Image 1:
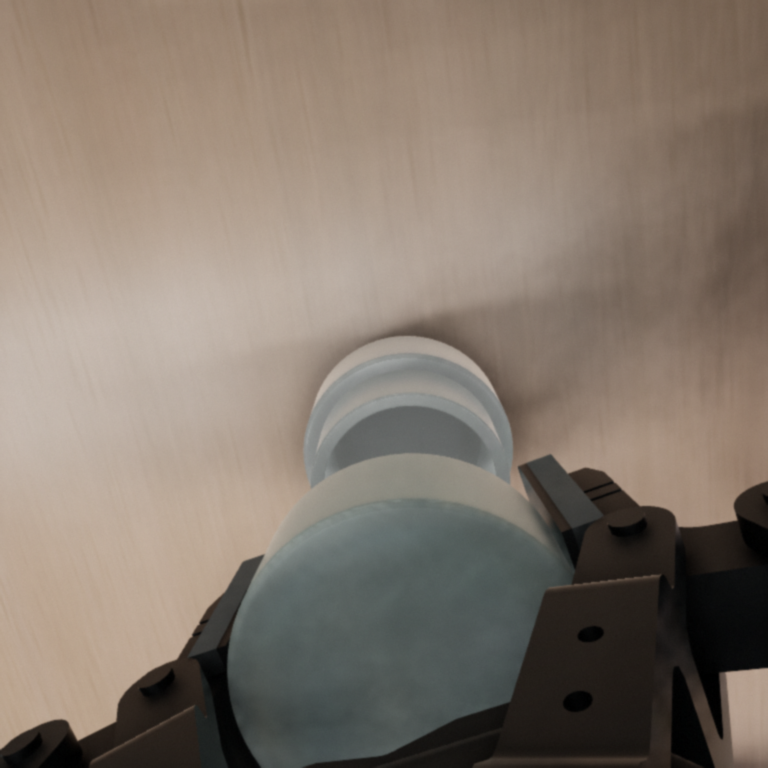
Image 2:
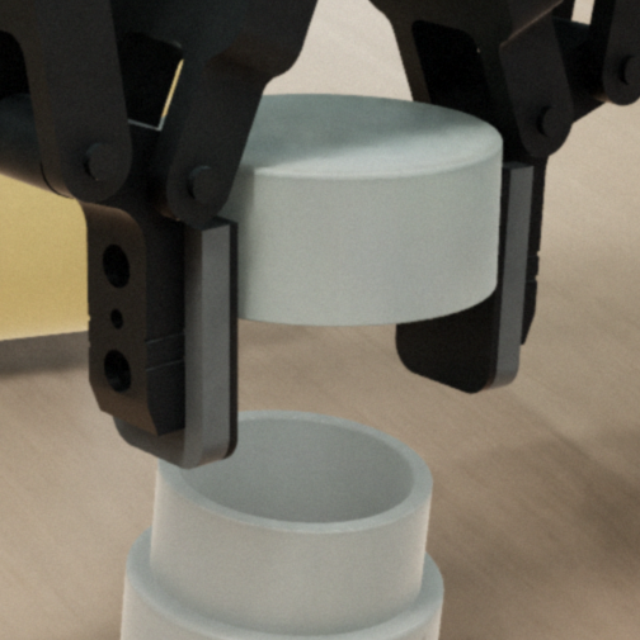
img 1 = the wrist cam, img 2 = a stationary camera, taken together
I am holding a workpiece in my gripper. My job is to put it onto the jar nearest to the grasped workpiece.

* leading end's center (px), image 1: (413, 601)
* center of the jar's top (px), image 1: (410, 488)
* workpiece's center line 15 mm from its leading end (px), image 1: (413, 650)
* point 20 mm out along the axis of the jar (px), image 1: (413, 533)
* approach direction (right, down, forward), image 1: [0.01, -0.29, 0.96]
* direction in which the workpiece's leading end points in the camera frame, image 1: [0.03, -0.18, 0.98]
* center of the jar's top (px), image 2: (295, 467)
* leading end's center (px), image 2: (322, 276)
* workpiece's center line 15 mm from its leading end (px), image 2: (325, 181)
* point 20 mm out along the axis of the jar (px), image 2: (306, 352)
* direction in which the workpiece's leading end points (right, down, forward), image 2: [-0.02, 0.96, 0.27]
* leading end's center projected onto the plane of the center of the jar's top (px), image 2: (302, 480)
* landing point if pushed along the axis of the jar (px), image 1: (407, 508)

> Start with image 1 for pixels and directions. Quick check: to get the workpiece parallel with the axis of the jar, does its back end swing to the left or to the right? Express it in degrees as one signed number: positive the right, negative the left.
1.1

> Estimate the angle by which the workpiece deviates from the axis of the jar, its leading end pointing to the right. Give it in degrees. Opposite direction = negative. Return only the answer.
1.1

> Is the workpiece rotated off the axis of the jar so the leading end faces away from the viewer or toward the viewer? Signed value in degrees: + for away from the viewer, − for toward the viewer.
6.7

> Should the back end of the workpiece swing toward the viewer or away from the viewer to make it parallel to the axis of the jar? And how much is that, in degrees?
6.7 deg away

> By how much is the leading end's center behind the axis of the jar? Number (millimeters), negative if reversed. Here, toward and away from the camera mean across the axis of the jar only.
4.8
